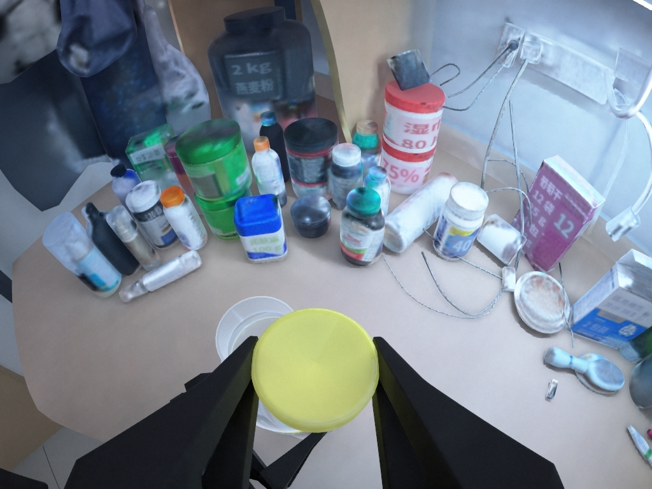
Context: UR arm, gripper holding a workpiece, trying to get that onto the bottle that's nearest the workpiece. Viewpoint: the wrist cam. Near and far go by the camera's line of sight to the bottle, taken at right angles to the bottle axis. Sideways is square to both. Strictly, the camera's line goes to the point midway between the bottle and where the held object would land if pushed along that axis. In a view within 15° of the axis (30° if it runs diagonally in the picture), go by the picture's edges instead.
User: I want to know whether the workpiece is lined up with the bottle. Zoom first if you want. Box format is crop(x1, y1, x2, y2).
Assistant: crop(160, 139, 510, 489)
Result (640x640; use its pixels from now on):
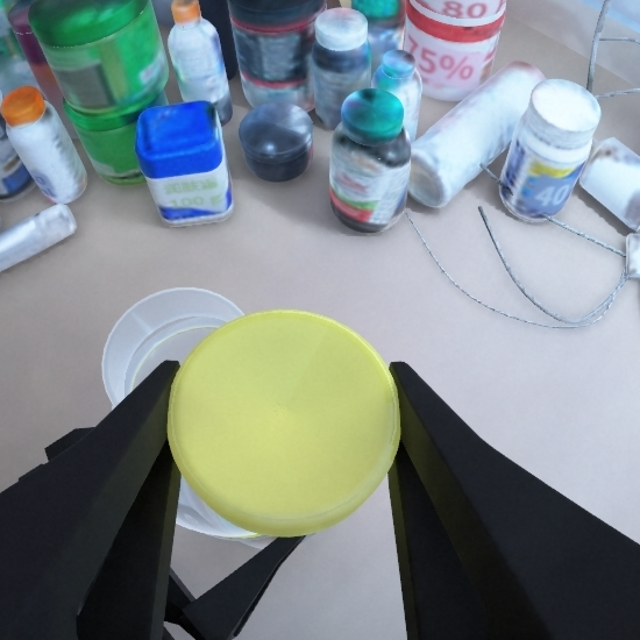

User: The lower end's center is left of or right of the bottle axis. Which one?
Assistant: right

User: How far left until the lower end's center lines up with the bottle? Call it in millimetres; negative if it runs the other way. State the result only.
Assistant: 11

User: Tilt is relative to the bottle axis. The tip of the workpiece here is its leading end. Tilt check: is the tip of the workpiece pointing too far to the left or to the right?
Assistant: left

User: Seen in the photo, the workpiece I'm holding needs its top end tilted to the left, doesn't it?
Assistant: Yes

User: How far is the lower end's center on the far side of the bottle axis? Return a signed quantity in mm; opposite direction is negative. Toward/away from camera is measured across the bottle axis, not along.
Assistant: -29

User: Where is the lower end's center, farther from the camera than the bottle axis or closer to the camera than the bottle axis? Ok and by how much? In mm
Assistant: 29 mm closer

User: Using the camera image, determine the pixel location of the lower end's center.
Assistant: [284, 436]

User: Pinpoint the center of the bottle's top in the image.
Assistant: [177, 357]

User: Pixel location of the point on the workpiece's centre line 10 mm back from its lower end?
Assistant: [283, 422]

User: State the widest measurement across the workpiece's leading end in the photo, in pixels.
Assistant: 207

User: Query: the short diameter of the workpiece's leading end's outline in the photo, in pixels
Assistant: 193

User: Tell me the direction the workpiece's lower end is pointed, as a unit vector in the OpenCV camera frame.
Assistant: [-0.03, 0.64, 0.77]

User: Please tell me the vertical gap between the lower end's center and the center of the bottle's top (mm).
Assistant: 4

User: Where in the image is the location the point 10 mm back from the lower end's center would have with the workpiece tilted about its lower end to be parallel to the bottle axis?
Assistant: [279, 424]

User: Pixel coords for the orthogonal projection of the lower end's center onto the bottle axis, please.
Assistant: [172, 350]

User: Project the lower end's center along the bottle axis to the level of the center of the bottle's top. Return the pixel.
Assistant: [285, 440]
